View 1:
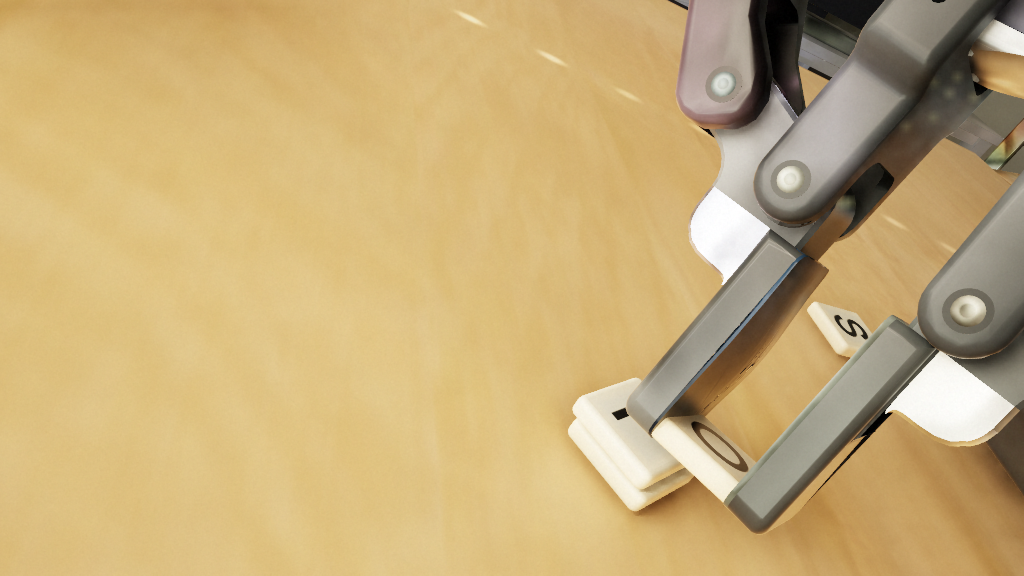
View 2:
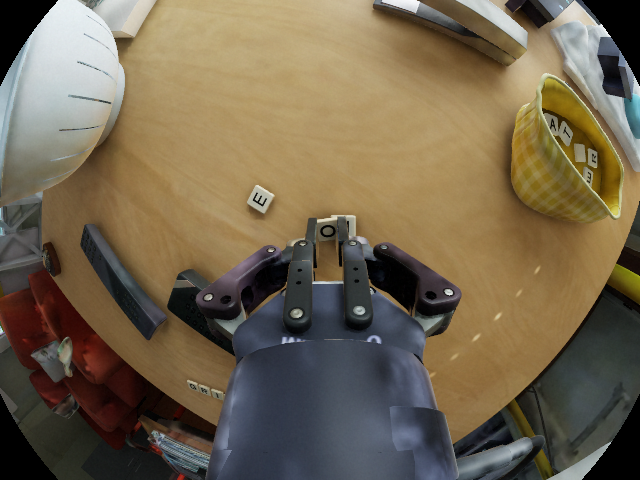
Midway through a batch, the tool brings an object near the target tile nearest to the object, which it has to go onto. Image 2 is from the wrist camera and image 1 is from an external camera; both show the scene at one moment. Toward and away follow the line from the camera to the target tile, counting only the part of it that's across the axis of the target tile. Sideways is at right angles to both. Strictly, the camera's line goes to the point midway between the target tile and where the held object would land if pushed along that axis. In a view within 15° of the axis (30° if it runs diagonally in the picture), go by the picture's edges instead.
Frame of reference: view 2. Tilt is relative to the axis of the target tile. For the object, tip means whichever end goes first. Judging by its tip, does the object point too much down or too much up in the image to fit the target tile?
up

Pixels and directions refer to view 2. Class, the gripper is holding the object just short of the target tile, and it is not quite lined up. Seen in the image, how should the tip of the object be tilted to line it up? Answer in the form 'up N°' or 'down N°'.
down 16°

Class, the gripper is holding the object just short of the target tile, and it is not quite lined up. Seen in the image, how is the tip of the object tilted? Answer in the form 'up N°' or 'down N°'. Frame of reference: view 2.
up 16°

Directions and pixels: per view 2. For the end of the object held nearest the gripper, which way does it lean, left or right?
right

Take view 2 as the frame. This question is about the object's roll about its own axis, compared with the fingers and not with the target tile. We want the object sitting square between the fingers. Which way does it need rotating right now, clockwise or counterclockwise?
It needs rotating clockwise, by 8°.

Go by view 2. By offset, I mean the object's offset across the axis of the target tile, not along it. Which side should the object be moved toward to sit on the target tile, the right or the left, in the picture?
right

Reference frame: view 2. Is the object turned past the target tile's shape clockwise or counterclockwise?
counterclockwise

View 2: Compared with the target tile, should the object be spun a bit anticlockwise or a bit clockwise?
clockwise
